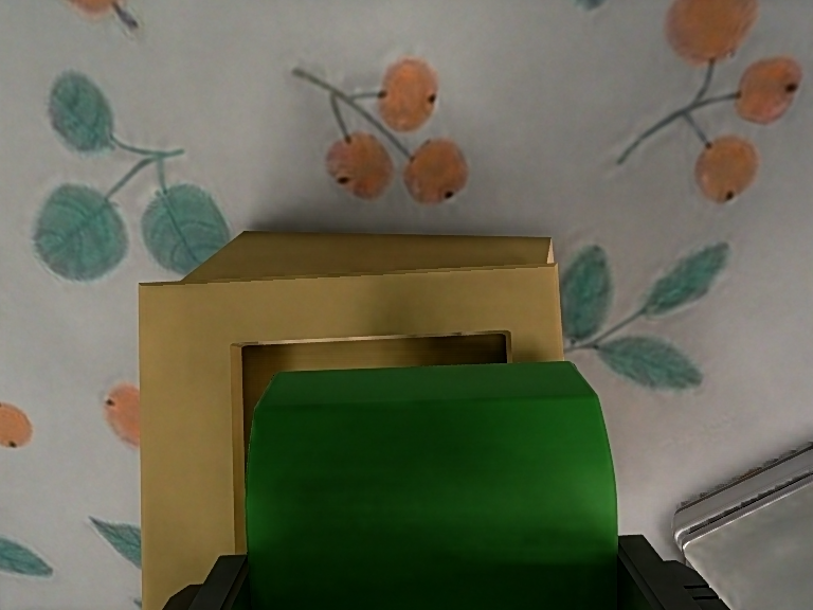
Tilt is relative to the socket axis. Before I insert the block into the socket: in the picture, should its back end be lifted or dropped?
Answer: Lifted

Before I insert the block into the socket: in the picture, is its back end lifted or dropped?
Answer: Dropped

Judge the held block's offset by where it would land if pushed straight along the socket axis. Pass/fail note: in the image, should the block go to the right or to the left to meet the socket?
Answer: To the left

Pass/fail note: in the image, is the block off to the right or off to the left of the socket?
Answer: Off to the right

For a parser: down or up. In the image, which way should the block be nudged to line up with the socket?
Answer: up
